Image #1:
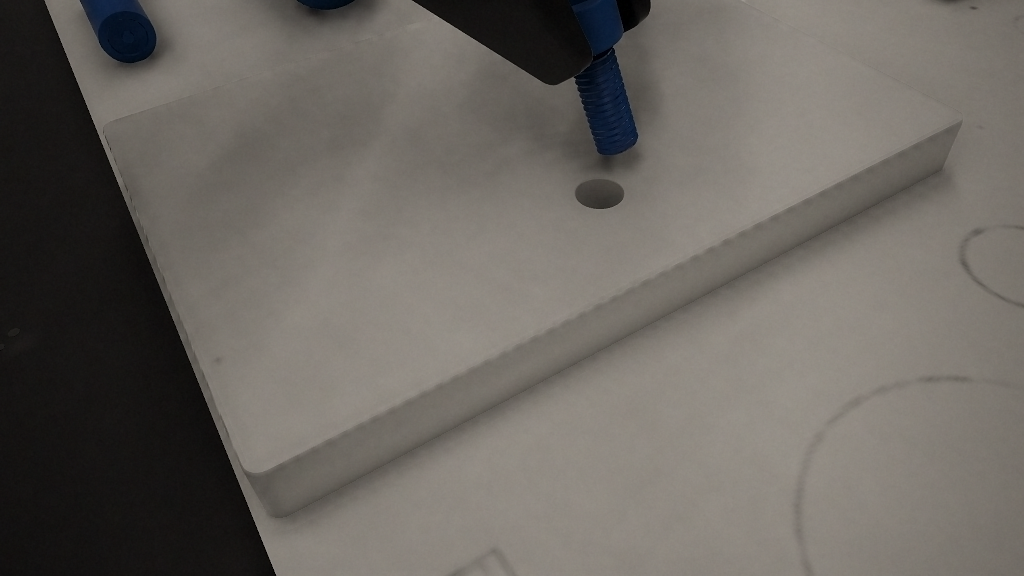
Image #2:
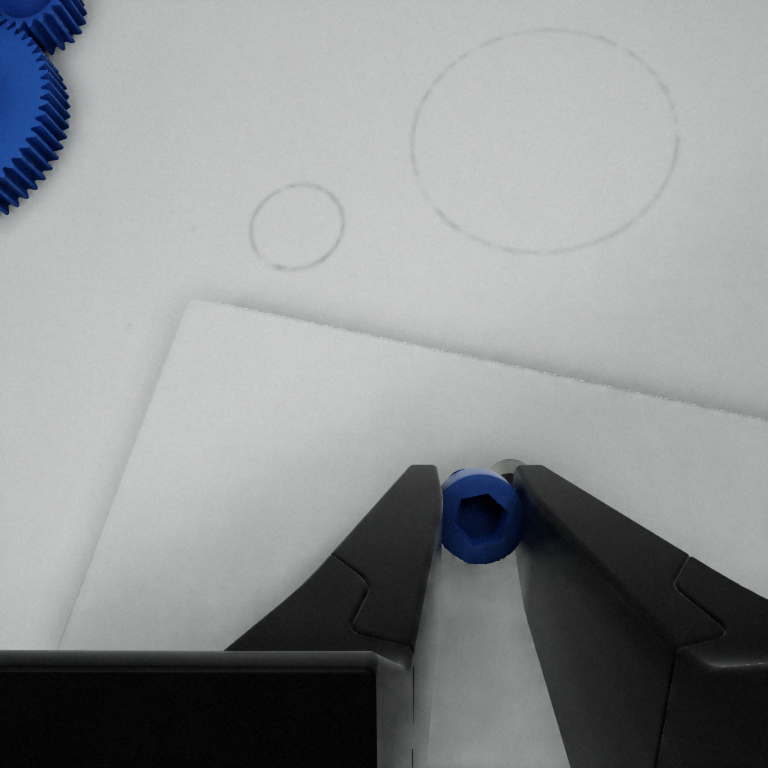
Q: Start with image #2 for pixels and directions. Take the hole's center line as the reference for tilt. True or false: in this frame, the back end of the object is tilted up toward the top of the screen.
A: False

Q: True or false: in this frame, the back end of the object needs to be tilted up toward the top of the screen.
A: True

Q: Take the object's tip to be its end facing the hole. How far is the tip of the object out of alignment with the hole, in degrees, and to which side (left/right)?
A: 6 degrees, left

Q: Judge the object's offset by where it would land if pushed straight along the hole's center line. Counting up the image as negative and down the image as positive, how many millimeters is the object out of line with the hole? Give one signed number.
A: +2.1 mm

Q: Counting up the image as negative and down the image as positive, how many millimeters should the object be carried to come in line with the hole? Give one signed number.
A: -2.1 mm

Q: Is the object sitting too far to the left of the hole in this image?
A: Yes

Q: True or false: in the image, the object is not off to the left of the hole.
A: False
